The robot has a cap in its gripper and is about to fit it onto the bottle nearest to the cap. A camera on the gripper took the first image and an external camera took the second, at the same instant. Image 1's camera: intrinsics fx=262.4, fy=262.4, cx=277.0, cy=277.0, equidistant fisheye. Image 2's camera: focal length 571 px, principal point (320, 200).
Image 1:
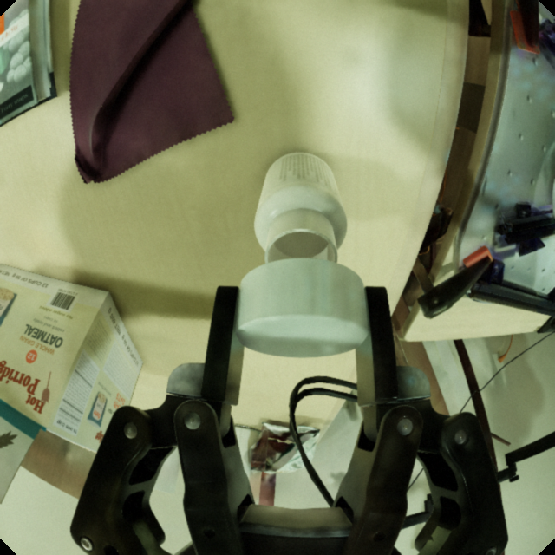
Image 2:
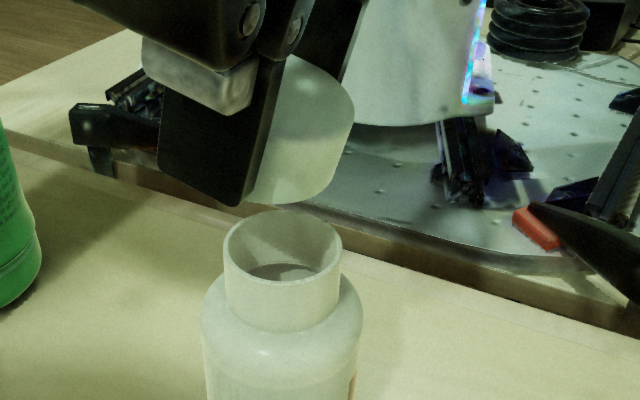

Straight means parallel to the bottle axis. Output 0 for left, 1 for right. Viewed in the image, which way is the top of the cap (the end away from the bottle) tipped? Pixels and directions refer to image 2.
1

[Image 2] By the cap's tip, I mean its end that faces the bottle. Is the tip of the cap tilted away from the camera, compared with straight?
Yes

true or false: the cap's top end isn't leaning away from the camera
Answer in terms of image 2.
true

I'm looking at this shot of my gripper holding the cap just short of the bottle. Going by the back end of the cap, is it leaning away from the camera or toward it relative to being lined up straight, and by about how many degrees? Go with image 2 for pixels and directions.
Toward the camera, 6.8°

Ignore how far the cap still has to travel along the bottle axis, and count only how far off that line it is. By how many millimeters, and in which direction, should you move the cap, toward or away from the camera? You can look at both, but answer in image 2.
3.9 mm toward the camera

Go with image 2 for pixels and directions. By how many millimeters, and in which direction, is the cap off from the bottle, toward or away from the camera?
3.9 mm away from the camera

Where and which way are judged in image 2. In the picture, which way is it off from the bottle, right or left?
left
